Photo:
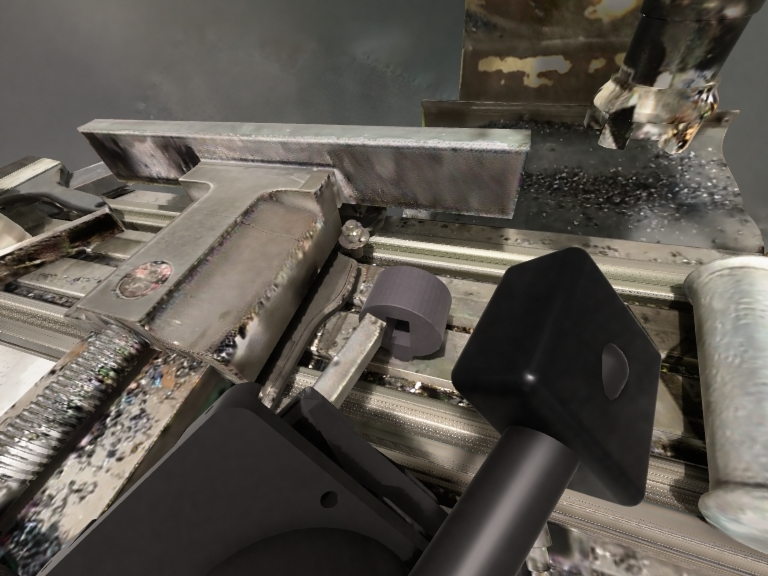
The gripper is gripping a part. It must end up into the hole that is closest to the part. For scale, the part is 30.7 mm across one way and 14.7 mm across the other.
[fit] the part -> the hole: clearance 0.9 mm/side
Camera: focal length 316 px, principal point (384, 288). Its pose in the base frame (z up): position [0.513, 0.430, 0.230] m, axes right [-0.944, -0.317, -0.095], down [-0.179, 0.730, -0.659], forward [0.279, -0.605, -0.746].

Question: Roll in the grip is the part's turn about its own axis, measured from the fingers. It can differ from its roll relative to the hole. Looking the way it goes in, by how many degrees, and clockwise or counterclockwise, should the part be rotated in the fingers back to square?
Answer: It should be rotated 30° clockwise back to square.
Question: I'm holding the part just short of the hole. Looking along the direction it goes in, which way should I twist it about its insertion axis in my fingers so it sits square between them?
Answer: Clockwise
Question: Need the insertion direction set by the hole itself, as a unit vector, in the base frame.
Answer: [0.00, -1.00, 0.00]
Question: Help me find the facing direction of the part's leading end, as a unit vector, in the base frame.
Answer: [-0.18, -0.98, -0.06]
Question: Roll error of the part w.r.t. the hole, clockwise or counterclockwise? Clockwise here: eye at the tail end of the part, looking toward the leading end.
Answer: clockwise
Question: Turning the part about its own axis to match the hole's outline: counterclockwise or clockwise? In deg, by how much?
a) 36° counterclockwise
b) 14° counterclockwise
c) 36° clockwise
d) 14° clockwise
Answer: b
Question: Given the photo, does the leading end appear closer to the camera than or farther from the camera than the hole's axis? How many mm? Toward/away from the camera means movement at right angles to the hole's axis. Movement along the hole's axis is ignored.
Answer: closer, 3.0 mm
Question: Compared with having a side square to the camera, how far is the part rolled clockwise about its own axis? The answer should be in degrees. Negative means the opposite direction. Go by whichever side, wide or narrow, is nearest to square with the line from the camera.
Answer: -11
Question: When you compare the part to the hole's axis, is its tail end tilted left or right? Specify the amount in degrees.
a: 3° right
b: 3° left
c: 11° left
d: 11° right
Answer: c
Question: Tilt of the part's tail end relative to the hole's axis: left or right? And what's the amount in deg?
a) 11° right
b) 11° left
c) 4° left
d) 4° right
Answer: b
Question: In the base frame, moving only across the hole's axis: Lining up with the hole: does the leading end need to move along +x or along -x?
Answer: -x
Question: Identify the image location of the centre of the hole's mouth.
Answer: (398, 332)
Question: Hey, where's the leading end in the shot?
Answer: (374, 329)
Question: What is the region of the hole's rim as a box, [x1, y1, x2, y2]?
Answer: [385, 316, 410, 347]
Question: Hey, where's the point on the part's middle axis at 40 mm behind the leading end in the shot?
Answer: (341, 376)
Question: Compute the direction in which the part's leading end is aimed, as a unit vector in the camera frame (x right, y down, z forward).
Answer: [0.49, -0.64, 0.59]
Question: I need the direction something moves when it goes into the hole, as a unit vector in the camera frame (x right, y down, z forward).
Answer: [0.32, -0.73, 0.61]
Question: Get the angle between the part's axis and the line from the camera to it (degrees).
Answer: 61°
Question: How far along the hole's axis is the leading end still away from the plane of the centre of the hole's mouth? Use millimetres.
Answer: 6.7 mm
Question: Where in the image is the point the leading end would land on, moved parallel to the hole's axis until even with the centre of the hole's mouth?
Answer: (377, 321)
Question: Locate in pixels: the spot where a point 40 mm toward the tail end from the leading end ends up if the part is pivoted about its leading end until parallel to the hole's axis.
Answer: (352, 382)
